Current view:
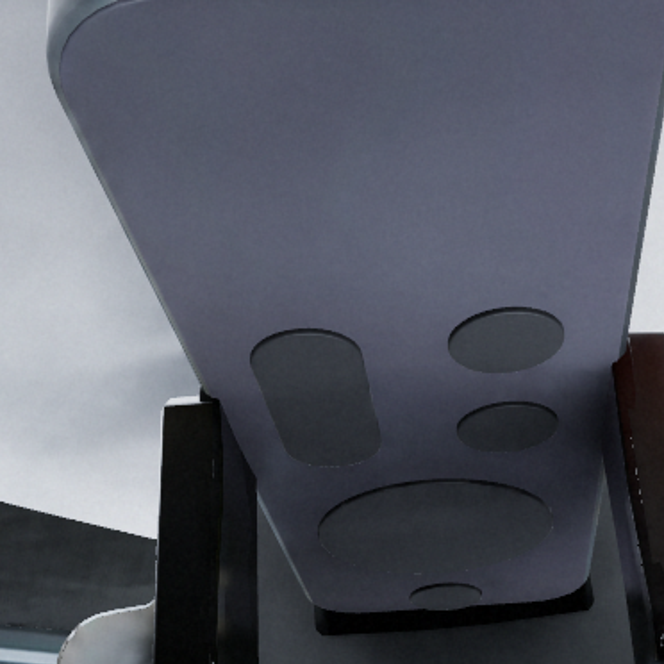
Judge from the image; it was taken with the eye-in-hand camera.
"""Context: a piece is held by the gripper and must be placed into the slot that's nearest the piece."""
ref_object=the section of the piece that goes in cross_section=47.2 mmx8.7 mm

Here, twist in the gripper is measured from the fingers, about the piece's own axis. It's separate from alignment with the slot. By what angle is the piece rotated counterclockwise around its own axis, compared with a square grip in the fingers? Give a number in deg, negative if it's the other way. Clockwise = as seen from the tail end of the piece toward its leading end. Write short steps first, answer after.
Across its leading end, its midline runs from (338, 595) to (558, 580)
Square in the fingers, that would run from (339, 598) to (558, 577)
So it's rolled about 2° clockwise
So: -2

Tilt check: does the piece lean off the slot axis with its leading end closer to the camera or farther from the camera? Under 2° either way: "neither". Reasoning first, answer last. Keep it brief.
Leading end at (447, 588)
50 mm back along its center line: (427, 464)
If it were straight, that would be at (420, 433)
The difference has a component of 30.2 px closer to the camera
At about 6.24 px/mm, that's 30.2 / 6.24 = 4.8 mm
Its tail end leans asin(4.8 / 50) = 6° that way, so its leading end points farther from the camera
So: Farther

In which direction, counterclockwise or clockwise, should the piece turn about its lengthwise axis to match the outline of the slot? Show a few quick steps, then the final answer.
Across its leading end, its midline runs from (338, 595) to (558, 580)
Matched to the slot, that would run from (339, 598) to (558, 577)
So it's rolled about 2° clockwise
So: Counterclockwise

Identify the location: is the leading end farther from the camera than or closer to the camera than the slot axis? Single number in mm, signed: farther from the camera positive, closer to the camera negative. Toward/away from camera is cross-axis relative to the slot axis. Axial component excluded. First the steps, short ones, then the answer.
Leading end at (447, 588), slot at (450, 600)
Gap along the axis ≈ 3.9 mm
Pushed straight in, it lands at (448, 597)
Its miss has a component of 3.6 px farther from the camera
Scale that way ≈ 5.14 px/mm
Offset = 3.6 / 5.14 = 0.7 mm
So: +0.7
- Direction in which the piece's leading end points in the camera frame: [0.17, 0.35, 0.92]
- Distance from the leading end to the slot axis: 0.7 mm
